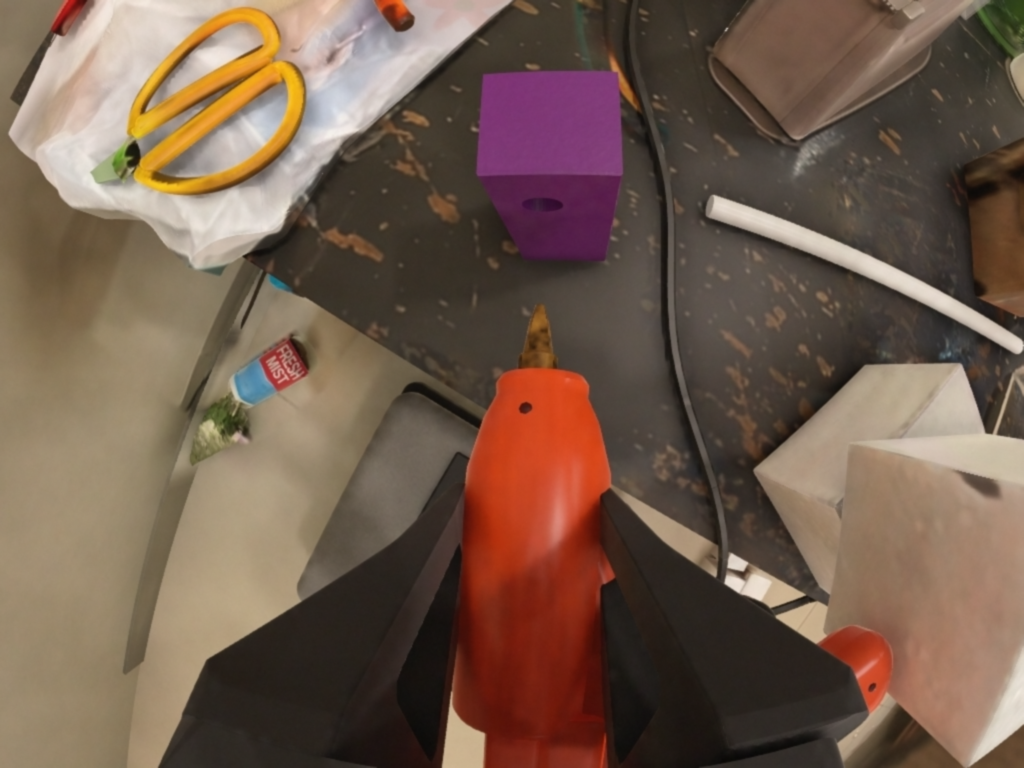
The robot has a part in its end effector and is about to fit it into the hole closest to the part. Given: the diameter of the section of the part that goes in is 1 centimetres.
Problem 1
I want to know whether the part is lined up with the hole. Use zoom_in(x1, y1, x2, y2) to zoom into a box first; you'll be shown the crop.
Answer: zoom_in(360, 130, 740, 510)
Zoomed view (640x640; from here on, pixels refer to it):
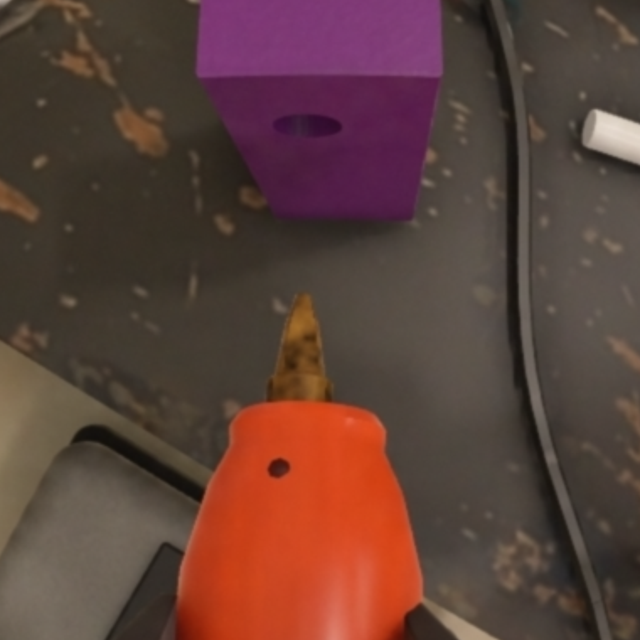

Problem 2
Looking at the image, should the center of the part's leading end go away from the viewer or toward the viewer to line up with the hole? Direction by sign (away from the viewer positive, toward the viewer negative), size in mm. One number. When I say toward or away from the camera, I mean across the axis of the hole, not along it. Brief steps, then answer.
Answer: Leading end at (303, 296), hole at (307, 126)
Gap along the axis ≈ 28.5 mm
Pushed straight in, it lands at (308, 121)
Its miss has a component of 5.2 px toward the viewer
Scale that way ≈ 2.08 px/mm
Offset = 5.2 / 2.08 = 2.5 mm
Answer: 2.5

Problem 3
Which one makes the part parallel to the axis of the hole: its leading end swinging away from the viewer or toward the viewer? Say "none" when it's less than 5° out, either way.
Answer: toward

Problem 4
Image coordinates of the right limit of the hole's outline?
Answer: (342, 127)

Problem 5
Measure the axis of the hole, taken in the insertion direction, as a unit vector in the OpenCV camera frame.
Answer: [0.04, -1.00, -0.04]

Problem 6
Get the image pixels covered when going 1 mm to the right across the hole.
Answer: 6.2

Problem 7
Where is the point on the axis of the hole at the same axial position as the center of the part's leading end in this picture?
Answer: (302, 298)
